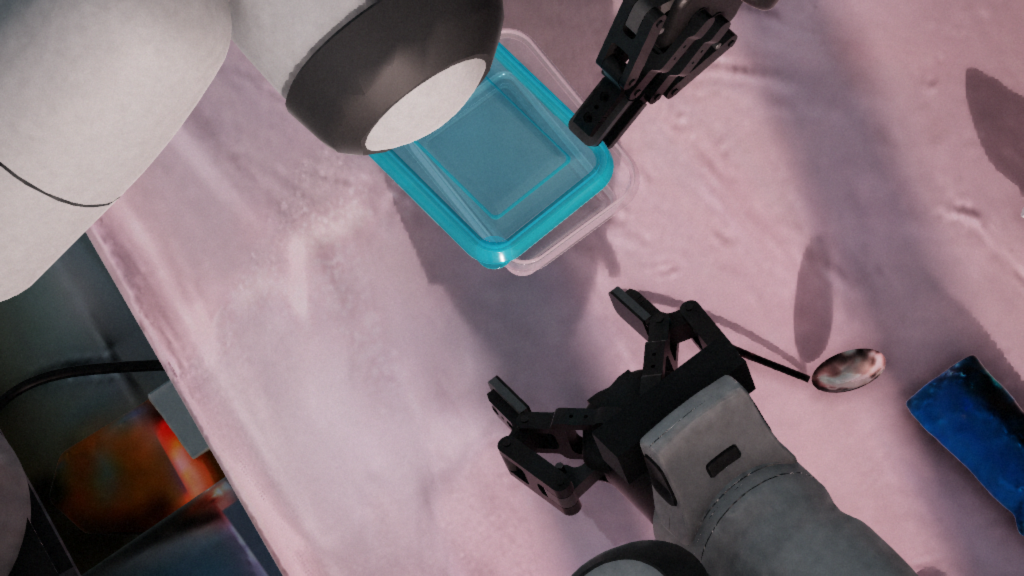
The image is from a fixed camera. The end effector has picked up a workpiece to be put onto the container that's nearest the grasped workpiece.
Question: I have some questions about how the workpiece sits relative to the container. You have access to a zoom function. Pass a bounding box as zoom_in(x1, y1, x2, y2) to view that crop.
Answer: zoom_in(300, 0, 860, 560)
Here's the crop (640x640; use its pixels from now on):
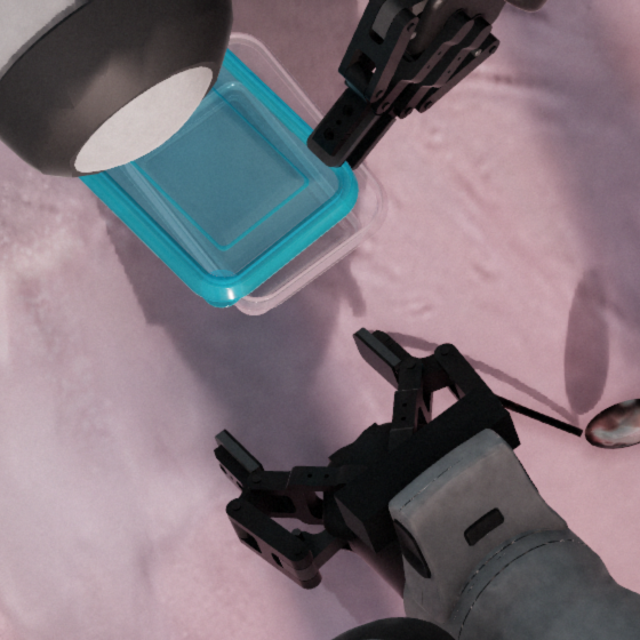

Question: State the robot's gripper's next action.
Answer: Swing the workpiece's top 9 deg toward the camera, pivoting on its lower end. Roll it 4 deg clockwise, as seen from its top. Move the workpiece 22.1 mm right and 6.4 mm away from the camera. Then guide it straight on.

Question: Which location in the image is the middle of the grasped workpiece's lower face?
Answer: (204, 163)

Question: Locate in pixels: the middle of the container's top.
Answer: (246, 165)

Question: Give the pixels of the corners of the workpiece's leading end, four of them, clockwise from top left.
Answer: (35, 134), (190, 15), (375, 192), (219, 317)

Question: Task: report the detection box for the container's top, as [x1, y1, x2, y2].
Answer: [95, 18, 399, 315]

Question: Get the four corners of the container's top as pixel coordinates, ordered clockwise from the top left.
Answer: (95, 123), (243, 18), (399, 206), (250, 315)

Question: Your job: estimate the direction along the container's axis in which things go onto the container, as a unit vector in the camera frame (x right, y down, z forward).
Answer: [-0.03, 0.29, 0.96]

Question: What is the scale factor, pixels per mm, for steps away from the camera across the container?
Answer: 1.8

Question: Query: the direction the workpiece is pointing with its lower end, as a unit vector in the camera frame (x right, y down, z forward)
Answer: [-0.01, 0.45, 0.89]

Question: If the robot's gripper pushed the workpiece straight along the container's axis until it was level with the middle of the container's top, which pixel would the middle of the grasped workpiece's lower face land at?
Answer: (204, 173)
